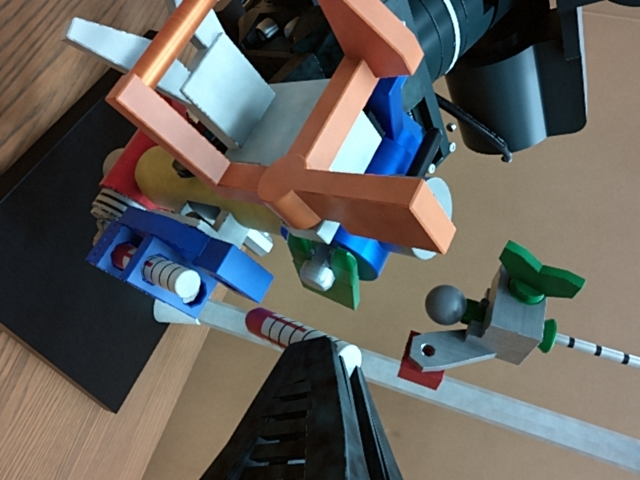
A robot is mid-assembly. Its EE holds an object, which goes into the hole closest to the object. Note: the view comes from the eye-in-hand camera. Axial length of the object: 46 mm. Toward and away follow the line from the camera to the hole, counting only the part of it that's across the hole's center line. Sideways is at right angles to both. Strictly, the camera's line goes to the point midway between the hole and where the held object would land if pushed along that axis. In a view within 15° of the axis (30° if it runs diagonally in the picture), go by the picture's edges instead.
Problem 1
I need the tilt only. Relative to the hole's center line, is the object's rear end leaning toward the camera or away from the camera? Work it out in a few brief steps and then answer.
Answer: If it were straight, the object would be seen about 47° from end-on
It's seen about 35° from end-on
Its rear end leans 47 - 35 = 12° toward the camera, so its leading end points away from the camera
Final answer: Toward
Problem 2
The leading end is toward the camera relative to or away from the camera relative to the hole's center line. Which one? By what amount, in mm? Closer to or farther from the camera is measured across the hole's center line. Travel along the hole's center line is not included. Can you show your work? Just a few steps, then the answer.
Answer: Leading end at [253, 318], hole at [194, 293]
Gap along the axis ≈ 34.7 mm
Pushed straight in, it lands at [191, 291]
Its miss has a component of 3.8 px toward the camera
Scale that way ≈ 2.13 px/mm
Offset = 3.8 / 2.13 = 1.8 mm
Final answer: 1.8 mm toward
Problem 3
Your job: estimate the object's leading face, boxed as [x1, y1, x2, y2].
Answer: [242, 307, 263, 330]
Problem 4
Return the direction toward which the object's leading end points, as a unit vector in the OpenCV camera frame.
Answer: [-0.63, -0.11, 0.77]
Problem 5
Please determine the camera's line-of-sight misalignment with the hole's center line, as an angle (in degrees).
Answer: 39
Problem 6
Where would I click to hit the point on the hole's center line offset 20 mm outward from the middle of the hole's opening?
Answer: [228, 308]
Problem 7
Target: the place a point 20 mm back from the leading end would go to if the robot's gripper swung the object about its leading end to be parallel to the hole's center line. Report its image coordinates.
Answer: [298, 338]
